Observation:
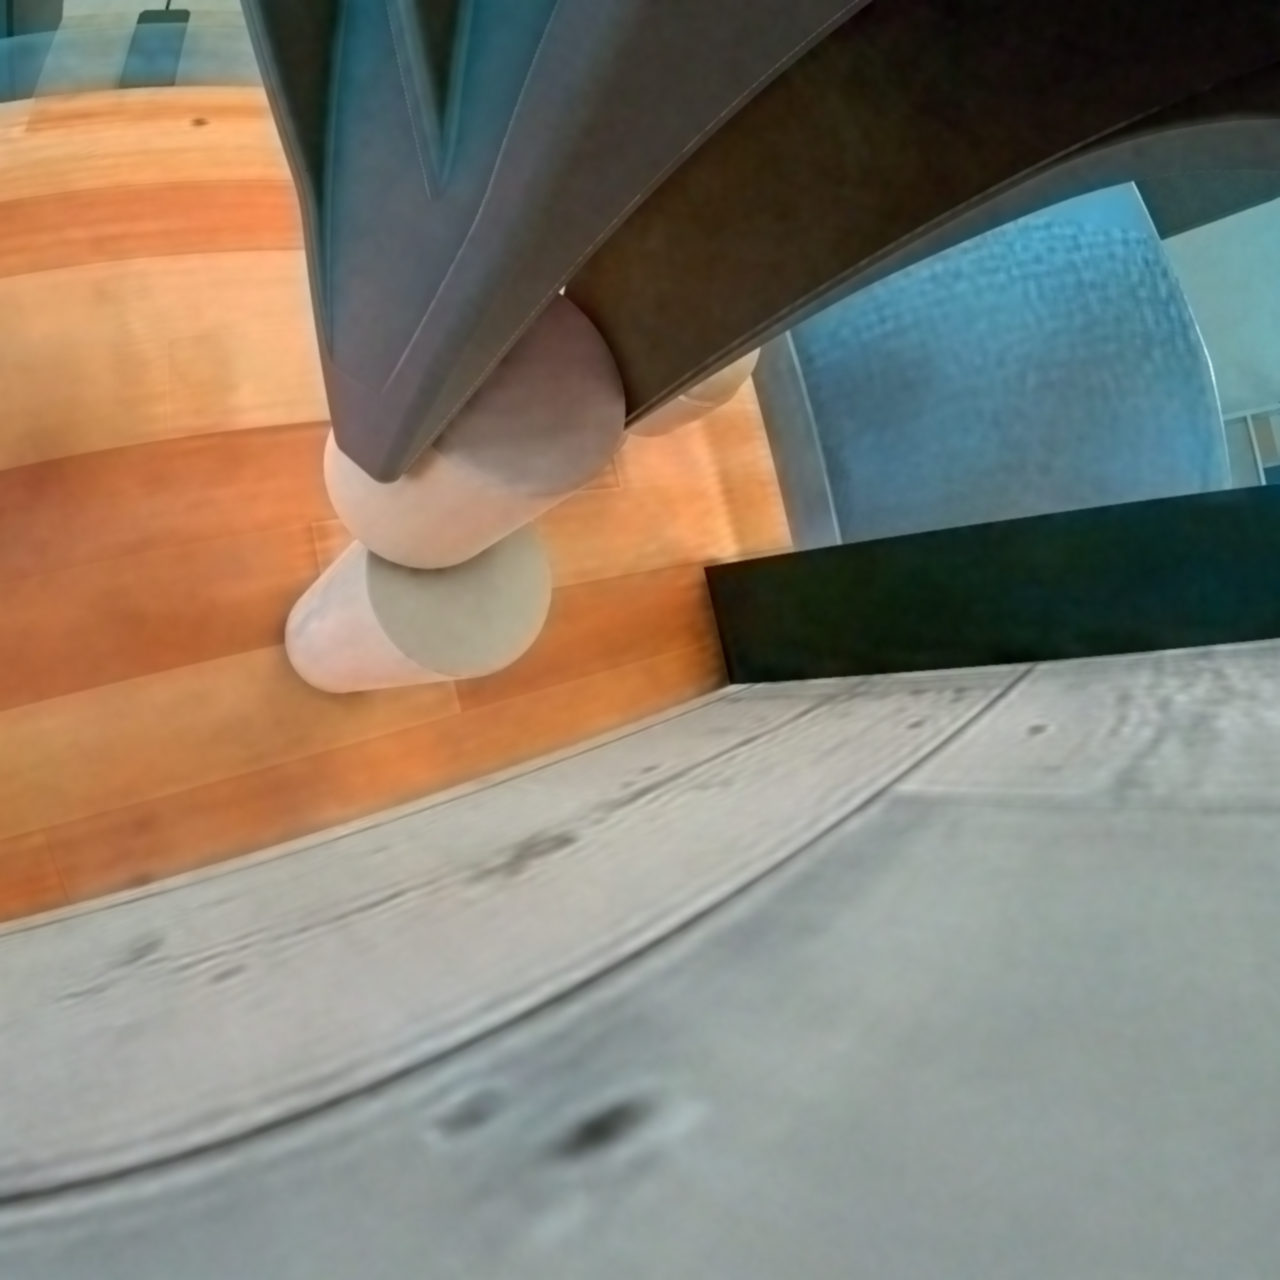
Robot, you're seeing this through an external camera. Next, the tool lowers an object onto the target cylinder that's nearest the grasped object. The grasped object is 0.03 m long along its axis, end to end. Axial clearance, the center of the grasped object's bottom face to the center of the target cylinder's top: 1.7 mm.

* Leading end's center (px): (422, 470)
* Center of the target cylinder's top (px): (464, 574)
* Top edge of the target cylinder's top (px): (470, 477)
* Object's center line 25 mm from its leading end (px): (502, 388)
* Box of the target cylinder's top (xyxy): [365, 476, 552, 677]
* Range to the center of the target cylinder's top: 9.7 cm
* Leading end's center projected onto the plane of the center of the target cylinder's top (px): (418, 474)
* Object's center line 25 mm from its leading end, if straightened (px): (498, 400)
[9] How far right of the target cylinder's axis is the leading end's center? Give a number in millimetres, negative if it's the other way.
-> -8.3
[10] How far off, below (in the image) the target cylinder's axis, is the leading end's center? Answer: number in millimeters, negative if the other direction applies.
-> -13.8
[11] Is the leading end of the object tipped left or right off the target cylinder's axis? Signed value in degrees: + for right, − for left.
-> -1
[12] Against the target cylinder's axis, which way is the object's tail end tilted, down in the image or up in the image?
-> Up
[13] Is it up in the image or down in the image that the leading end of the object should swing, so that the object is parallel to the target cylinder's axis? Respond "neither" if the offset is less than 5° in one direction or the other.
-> neither
